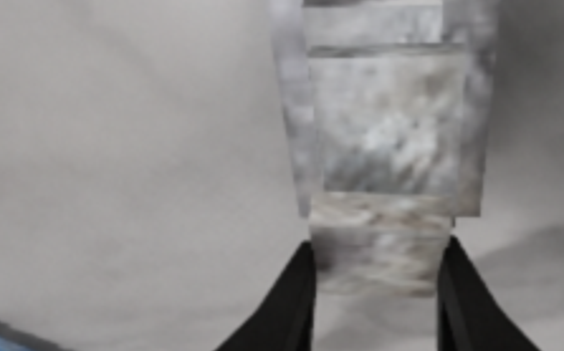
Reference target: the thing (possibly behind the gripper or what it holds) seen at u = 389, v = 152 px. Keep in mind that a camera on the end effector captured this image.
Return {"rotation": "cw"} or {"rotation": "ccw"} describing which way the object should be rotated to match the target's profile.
{"rotation": "ccw"}

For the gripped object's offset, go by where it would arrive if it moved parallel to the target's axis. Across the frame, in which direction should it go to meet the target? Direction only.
right

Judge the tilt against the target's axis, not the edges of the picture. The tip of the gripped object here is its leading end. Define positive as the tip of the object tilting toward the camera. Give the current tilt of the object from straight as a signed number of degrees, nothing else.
15.2

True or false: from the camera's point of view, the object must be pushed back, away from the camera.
False

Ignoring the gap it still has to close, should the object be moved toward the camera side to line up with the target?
Yes

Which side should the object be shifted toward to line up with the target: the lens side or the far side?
the lens side
